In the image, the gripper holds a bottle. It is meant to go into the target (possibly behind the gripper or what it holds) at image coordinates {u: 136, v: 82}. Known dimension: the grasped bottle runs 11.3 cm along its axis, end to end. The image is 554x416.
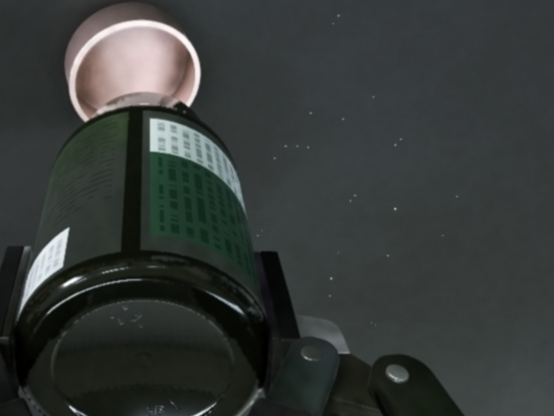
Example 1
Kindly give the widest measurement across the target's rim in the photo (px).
122 px
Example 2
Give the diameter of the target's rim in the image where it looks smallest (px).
105 px
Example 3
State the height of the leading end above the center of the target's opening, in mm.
32.3 mm
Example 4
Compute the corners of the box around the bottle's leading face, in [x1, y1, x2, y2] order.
[81, 91, 209, 204]
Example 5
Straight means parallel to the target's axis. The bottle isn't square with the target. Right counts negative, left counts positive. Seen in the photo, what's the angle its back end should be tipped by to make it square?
-9°
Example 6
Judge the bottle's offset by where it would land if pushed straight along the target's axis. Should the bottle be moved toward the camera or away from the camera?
toward the camera
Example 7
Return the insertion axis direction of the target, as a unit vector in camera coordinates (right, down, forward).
[-0.24, -0.60, 0.76]
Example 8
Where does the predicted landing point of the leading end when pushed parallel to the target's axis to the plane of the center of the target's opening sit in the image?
(128, 105)
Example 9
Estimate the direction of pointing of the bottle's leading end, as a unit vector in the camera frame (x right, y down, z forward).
[-0.03, -0.52, 0.85]
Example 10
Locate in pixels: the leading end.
(145, 150)
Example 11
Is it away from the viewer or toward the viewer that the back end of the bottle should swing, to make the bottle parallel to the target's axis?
away
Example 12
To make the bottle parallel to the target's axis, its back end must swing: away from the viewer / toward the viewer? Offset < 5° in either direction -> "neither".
away
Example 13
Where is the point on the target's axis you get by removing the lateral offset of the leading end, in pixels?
(153, 126)
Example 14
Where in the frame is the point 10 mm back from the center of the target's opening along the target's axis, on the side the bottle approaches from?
(141, 95)
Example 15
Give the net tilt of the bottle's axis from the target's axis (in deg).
14°
